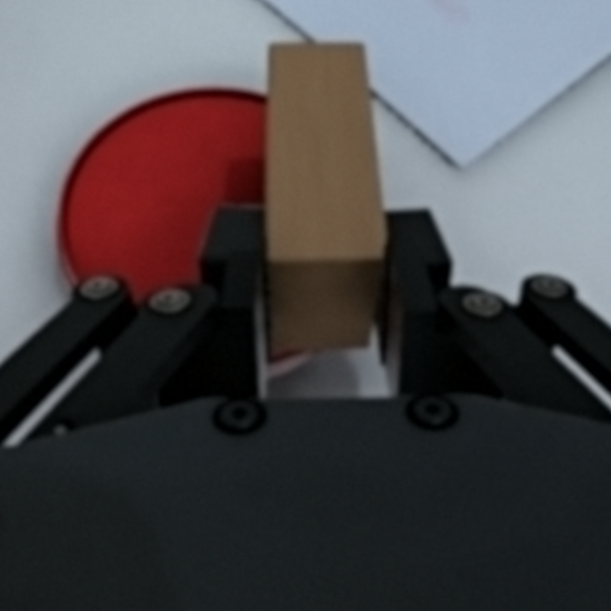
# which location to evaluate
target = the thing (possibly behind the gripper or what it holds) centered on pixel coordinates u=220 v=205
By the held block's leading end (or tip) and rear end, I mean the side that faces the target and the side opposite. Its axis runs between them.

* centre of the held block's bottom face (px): [316, 241]
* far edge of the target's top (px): [249, 89]
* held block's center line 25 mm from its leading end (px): [320, 153]
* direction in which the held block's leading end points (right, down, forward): [-0.03, 0.50, 0.87]
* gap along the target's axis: 3.1 mm
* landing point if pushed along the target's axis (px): [314, 250]
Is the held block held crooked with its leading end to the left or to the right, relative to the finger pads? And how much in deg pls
0°
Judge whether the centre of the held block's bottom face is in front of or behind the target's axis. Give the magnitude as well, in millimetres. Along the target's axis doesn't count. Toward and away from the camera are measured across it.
in front, 5.9 mm
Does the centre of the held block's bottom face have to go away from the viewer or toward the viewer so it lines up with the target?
away
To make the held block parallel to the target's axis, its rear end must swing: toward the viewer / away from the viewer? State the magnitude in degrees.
toward, 1°
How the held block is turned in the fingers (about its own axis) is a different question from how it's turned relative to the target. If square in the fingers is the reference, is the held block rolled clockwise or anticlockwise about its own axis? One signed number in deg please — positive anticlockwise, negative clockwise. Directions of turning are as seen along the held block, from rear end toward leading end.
1
